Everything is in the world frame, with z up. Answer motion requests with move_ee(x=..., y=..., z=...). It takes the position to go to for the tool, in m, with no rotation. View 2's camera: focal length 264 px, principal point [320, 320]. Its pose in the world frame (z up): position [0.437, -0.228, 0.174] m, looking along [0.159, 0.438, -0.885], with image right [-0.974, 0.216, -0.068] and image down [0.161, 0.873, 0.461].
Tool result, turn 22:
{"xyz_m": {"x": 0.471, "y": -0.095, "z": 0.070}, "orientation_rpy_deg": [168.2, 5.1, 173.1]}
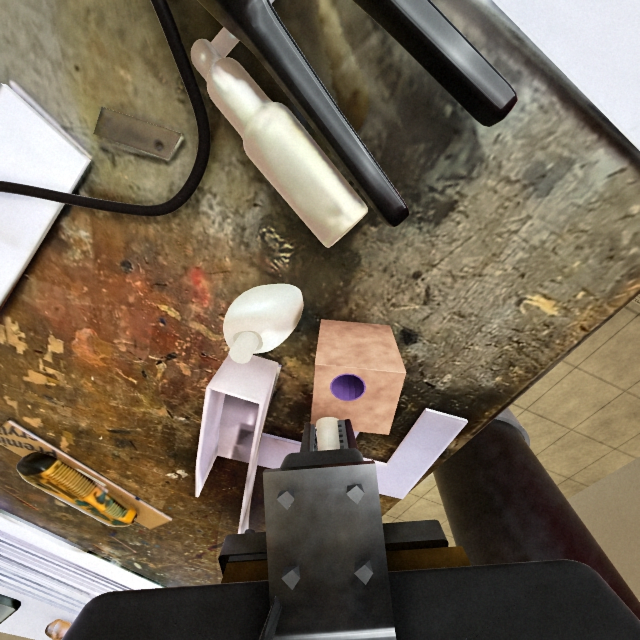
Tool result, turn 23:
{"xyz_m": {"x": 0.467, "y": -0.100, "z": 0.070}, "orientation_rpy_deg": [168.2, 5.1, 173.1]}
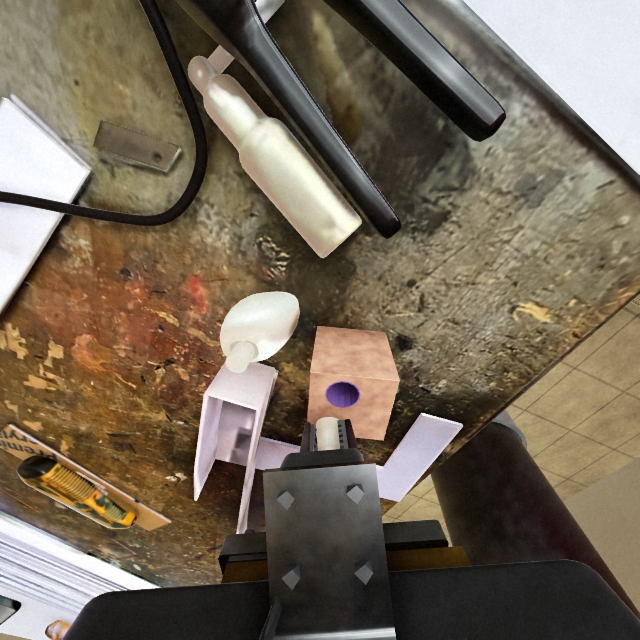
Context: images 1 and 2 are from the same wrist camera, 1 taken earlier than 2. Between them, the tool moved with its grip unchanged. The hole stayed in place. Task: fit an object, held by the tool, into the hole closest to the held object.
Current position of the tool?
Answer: {"x": 0.467, "y": -0.100, "z": 0.070}
